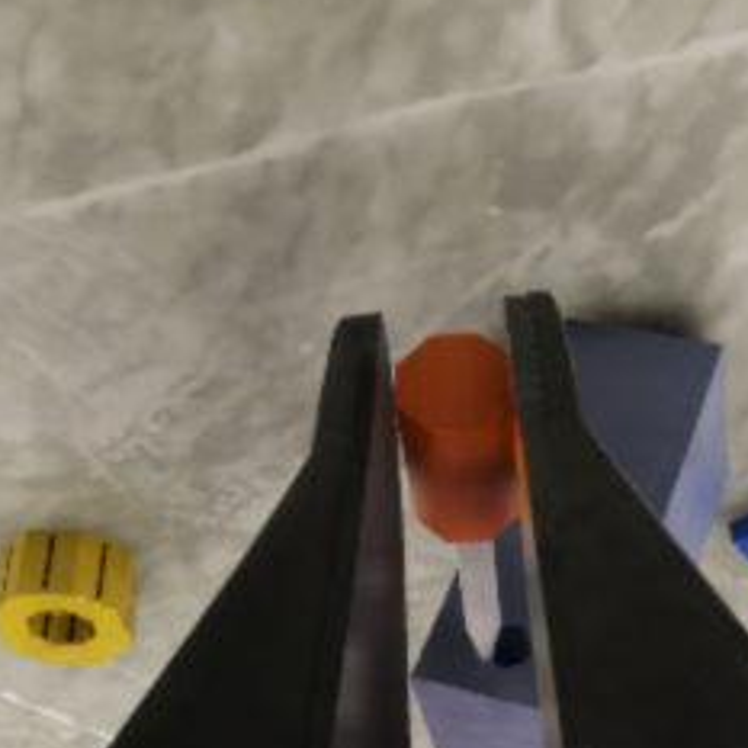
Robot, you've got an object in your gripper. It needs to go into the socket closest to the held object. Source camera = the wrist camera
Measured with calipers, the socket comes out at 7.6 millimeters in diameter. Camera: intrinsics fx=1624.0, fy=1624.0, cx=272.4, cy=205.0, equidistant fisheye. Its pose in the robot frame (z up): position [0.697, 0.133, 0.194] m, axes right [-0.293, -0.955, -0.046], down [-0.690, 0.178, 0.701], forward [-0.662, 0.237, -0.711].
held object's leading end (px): [486, 654]
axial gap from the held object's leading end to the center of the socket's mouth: 0.0034 m

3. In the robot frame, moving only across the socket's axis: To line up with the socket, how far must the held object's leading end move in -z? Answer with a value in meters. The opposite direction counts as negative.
0.0031

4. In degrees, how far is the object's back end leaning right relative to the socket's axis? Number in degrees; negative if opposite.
4

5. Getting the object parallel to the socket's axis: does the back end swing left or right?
left

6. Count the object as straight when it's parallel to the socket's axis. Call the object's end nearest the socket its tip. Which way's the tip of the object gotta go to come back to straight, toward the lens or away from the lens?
Toward
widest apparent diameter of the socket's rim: 49 px
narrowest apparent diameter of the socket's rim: 42 px
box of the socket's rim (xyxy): [484, 625, 532, 667]

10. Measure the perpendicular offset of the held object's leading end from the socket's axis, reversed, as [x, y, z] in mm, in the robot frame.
[-0.2, -3.1, -3.1]

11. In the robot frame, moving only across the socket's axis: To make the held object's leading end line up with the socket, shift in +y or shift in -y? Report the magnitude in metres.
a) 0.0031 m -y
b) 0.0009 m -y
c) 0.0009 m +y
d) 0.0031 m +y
a
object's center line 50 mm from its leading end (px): [468, 489]
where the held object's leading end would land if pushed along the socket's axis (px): [489, 665]
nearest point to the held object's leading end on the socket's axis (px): [506, 635]

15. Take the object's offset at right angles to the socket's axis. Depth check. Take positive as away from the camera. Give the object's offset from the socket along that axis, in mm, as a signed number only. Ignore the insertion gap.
-2.5

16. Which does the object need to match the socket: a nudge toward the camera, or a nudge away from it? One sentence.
It needs a nudge away from the camera.

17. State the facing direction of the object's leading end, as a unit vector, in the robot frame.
[-0.99, 0.14, -0.08]

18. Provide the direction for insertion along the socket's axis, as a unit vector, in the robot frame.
[-1.00, 0.06, 0.00]
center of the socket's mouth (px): [508, 646]
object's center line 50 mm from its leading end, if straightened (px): [436, 466]
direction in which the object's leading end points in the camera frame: [0.16, 0.65, 0.74]
